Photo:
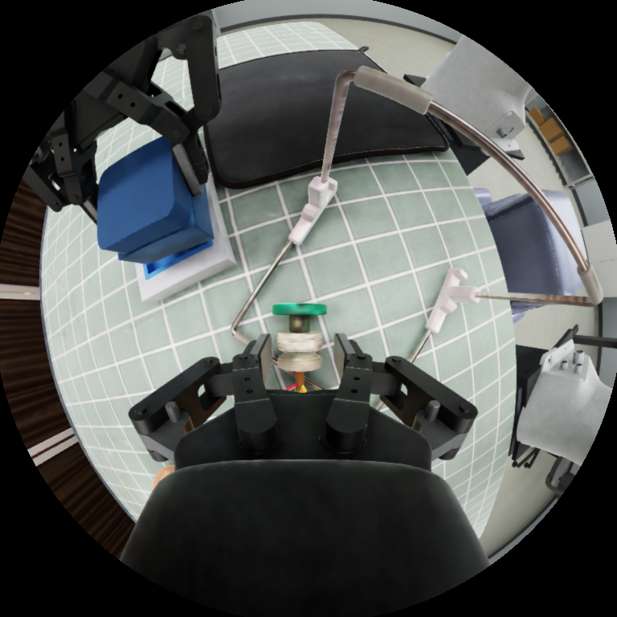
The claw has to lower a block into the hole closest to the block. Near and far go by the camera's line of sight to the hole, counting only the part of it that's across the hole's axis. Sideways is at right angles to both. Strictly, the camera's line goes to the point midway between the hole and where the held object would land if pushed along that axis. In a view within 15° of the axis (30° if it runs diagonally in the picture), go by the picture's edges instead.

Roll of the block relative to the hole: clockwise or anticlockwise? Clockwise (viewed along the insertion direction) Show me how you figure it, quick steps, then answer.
Across its leading end, its midline runs from [143, 230] to [208, 202]
Matched to the hole, that would run from [143, 233] to [207, 199]
So it's rolled about 6° clockwise
=> clockwise
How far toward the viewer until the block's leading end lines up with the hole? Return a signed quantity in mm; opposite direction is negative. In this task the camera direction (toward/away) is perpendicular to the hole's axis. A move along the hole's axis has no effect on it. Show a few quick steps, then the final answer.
Leading end at [173, 216], hole at [169, 226]
Gap along the axis ≈ 14.2 mm
Pushed straight in, it lands at [181, 222]
Its miss has a component of 7.7 px toward the viewer
Scale that way ≈ 0.81 px/mm
Offset = 7.7 / 0.81 = 9.5 mm
=> -9.5
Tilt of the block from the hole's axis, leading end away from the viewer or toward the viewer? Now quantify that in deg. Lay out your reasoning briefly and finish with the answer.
If it were straight, the block would be seen about 42° from end-on
It's seen about 35° from end-on
Its back end leans 42 - 35 = 7° toward the viewer, so its leading end points away from the viewer
=> 7 deg away
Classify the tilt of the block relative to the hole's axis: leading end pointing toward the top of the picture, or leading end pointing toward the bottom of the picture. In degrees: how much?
2 deg up
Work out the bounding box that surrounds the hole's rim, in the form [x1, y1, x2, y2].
[140, 183, 207, 274]
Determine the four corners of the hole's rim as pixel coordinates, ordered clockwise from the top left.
[140, 215], [194, 183], [207, 242], [148, 274]
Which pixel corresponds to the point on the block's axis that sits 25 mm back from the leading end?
[157, 206]
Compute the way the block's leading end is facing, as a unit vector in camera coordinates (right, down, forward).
[-0.11, -0.09, 0.99]
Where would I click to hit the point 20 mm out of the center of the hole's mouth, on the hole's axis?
[156, 219]
